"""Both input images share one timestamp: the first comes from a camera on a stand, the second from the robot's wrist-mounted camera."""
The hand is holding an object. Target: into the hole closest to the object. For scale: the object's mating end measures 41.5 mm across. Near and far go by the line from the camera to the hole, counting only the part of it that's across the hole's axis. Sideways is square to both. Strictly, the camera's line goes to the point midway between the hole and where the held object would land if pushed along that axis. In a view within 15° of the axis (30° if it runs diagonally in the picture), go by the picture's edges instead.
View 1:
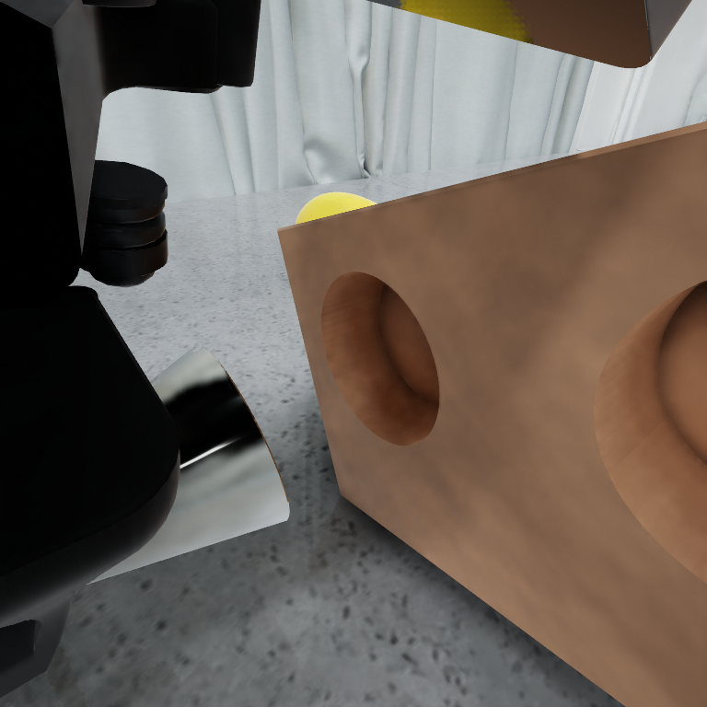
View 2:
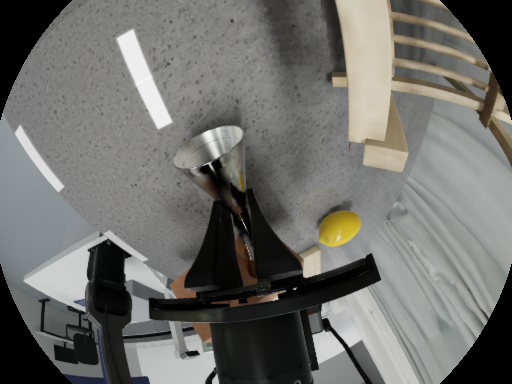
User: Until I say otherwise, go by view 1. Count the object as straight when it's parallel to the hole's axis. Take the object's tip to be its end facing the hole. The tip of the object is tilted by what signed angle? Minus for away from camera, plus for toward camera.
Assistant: +3°
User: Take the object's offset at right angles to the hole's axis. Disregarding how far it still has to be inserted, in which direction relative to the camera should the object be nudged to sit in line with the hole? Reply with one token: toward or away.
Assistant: toward
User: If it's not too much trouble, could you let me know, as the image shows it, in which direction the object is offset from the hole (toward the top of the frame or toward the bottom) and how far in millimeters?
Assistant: Toward the bottom of the frame, 2.7 mm
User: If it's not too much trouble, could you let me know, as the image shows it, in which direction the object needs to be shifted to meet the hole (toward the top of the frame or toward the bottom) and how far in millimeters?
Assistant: Toward the top of the frame, 2.7 mm
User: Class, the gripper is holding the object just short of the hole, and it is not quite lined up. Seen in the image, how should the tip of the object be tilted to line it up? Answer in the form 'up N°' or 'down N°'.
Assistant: down 4°
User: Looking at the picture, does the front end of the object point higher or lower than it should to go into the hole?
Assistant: higher
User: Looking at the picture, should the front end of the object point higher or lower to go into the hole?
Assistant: lower
